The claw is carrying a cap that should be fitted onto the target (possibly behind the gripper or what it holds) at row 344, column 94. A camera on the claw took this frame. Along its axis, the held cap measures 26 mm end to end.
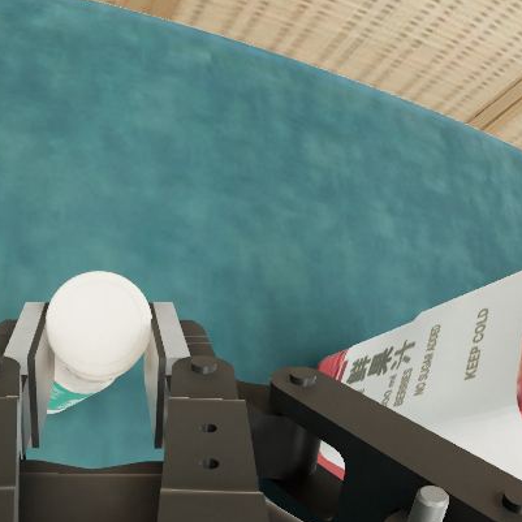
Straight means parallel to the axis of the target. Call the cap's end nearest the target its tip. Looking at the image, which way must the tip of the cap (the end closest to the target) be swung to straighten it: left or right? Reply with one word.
left

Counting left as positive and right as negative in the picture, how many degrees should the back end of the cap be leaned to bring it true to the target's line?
-14°

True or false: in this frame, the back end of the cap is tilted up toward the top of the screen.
False

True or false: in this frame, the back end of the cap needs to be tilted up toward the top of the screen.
True

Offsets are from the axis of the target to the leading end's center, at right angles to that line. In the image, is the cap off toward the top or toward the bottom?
Top
